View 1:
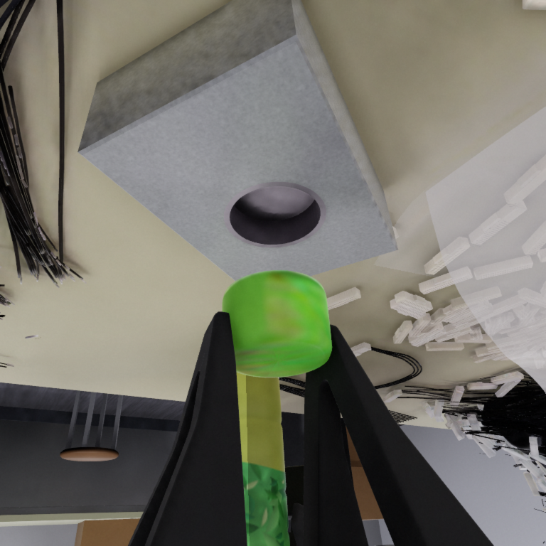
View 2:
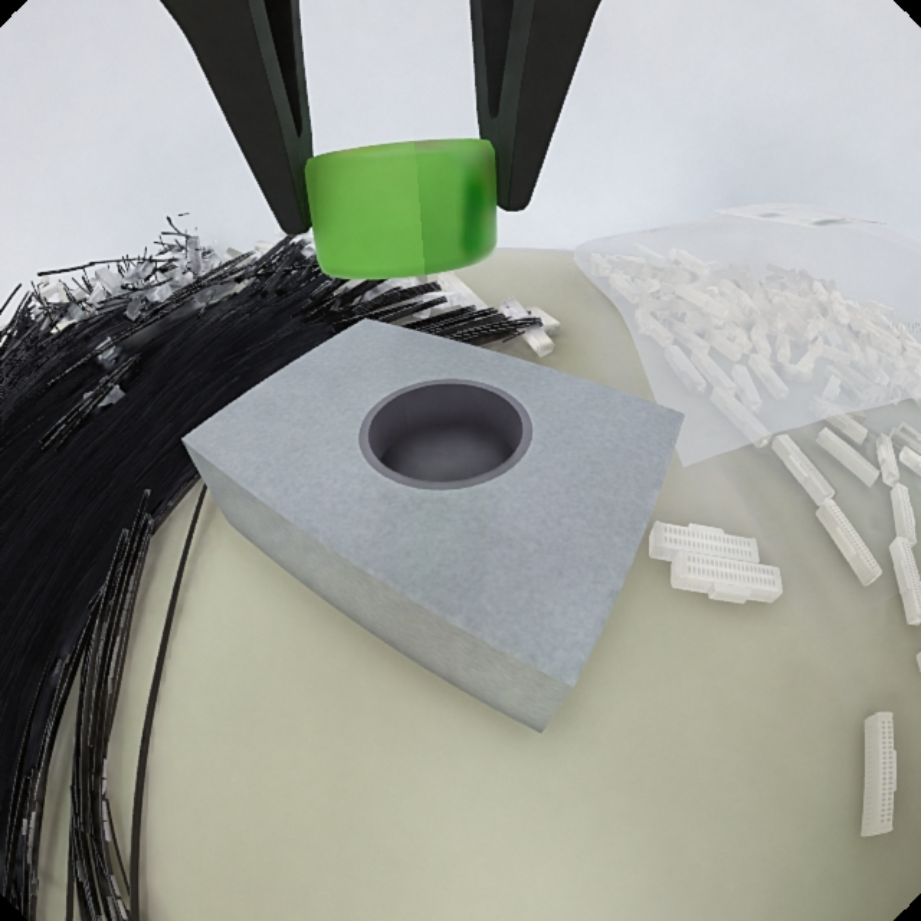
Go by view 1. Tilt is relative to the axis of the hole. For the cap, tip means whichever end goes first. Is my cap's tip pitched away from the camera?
Yes.

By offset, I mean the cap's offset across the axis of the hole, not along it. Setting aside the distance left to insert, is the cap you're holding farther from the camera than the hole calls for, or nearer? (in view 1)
Nearer

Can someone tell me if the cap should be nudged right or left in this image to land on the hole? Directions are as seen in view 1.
It should be nudged right.

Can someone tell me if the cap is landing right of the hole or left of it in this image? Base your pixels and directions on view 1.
It's landing left of it.

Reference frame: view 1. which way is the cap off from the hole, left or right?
left
